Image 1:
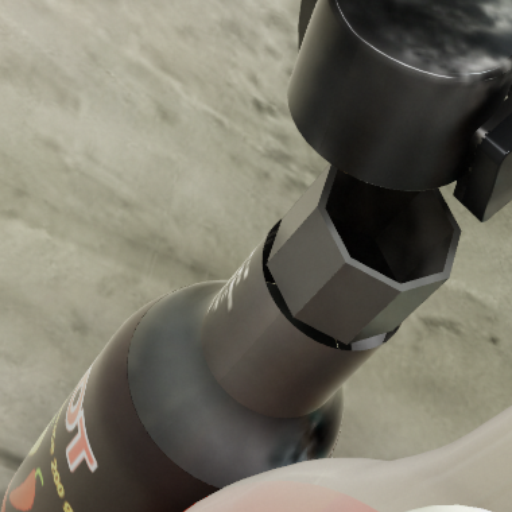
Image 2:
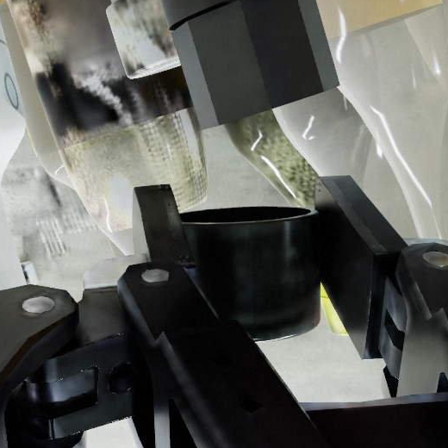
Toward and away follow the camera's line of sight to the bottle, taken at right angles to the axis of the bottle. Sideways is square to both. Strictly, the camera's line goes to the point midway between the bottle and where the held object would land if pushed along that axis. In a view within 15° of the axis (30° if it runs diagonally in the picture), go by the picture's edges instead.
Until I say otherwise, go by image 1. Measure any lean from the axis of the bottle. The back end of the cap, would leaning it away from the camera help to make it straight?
No

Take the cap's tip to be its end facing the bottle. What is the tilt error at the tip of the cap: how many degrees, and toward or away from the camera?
3° toward the camera

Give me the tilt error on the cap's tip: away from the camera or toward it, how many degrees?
Toward the camera, 3°

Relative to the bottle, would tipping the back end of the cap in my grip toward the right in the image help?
Yes

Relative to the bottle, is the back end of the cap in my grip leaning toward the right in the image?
No

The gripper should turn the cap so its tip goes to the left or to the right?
So the tip goes to the left.

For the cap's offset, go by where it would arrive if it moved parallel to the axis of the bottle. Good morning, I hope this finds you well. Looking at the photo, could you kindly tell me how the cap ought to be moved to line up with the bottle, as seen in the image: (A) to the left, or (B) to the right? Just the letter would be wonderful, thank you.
B

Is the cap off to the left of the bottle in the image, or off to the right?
It's off to the left.
